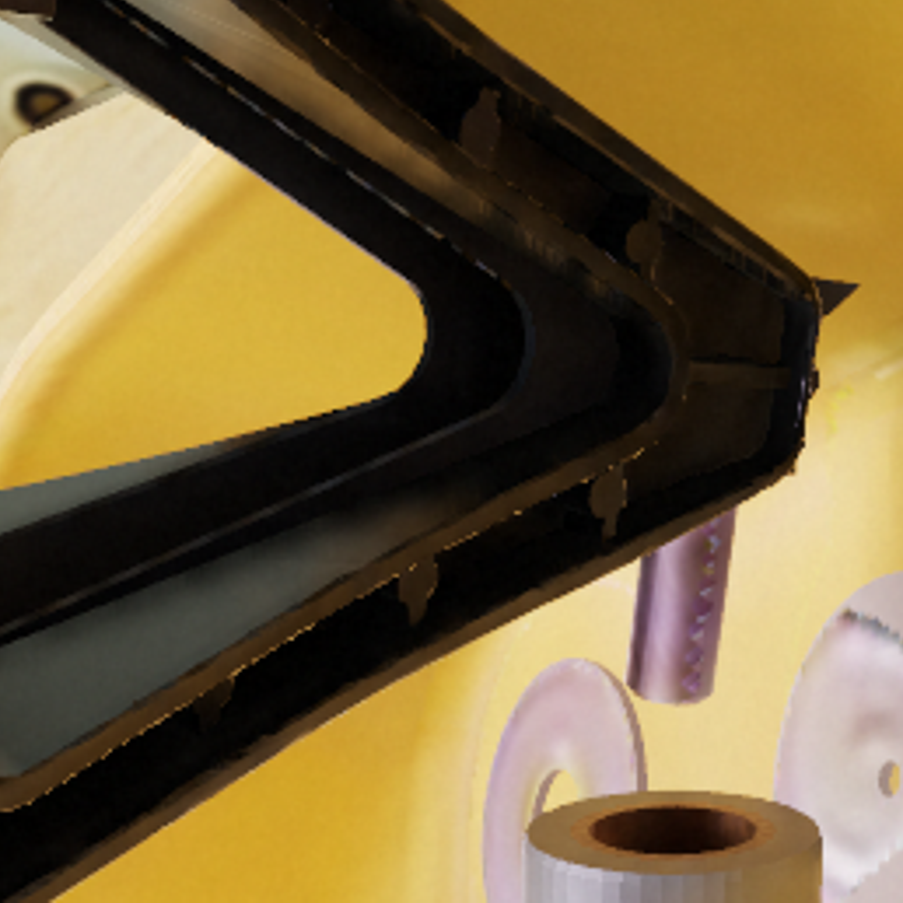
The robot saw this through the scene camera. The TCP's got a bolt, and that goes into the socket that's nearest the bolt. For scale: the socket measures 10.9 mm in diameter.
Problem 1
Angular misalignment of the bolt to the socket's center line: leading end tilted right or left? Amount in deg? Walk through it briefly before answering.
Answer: Leading end at (667, 695)
10 mm back along its center line: (686, 551)
If it were straight, that would be at (669, 550)
The difference has a component of 17.1 px right
At about 14.67 px/mm, that's 17.1 / 14.67 = 1.2 mm
Its tail end leans asin(1.2 / 10) = 7° that way, so its leading end points left
Final answer: 7° left
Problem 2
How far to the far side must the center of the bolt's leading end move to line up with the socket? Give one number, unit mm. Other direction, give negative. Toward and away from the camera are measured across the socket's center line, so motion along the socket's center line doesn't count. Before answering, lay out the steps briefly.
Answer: Leading end at (667, 695), socket at (673, 829)
Gap along the axis ≈ 7.2 mm
Pushed straight in, it lands at (666, 799)
Its miss has a component of 30.2 px to the far side
Scale that way ≈ 4.19 px/mm
Offset = 30.2 / 4.19 = 7.2 mm
Final answer: -7.2
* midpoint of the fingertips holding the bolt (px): (723, 367)
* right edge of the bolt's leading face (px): (712, 700)
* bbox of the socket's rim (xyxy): [588, 806, 758, 854]
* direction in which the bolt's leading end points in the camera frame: [-0.13, 0.99, 0.06]
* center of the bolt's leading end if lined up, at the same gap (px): (674, 720)
